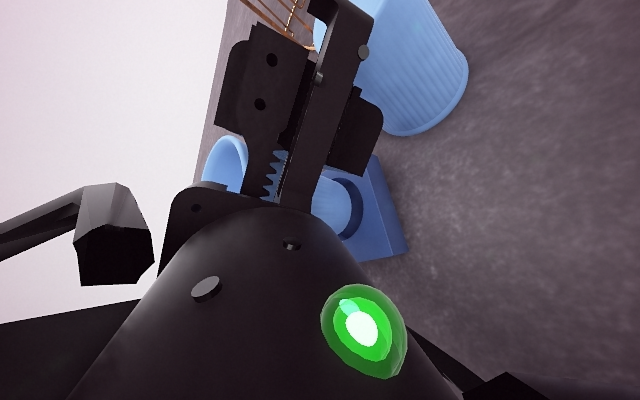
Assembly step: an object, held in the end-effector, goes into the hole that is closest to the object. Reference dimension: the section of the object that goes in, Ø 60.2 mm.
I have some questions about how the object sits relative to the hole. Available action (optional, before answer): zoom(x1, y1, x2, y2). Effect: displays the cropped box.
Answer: zoom(280, 160, 400, 280)
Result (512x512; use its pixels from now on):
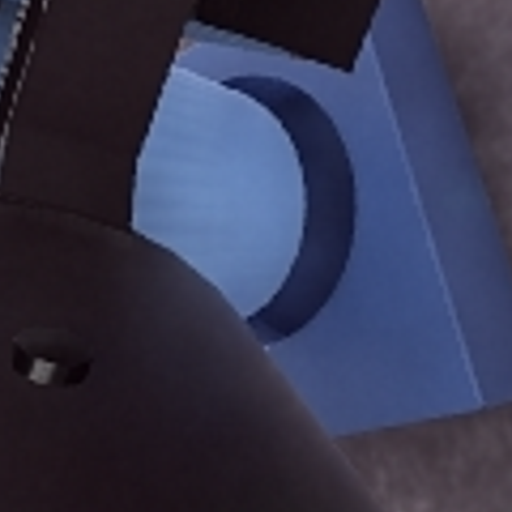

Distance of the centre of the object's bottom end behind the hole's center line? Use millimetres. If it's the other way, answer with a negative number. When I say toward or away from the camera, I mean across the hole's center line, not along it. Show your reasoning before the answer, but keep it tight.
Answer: Leading end at (210, 207), hole at (238, 209)
Gap along the axis ≈ 4.1 mm
Pushed straight in, it lands at (222, 208)
Its miss has a component of 16.0 px away from the viewer
Scale that way ≈ 3.26 px/mm
Offset = 16.0 / 3.26 = 4.9 mm
Answer: +4.9

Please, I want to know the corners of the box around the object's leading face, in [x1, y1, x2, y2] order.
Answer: [130, 91, 308, 326]

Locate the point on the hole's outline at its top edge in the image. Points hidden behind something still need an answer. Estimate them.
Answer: (248, 74)

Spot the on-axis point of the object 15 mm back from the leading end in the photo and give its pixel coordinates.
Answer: (165, 204)

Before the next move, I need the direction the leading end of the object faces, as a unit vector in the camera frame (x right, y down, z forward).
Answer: [0.70, 0.08, 0.71]

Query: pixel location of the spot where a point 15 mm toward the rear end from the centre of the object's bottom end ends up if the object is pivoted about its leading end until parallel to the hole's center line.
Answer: (165, 203)
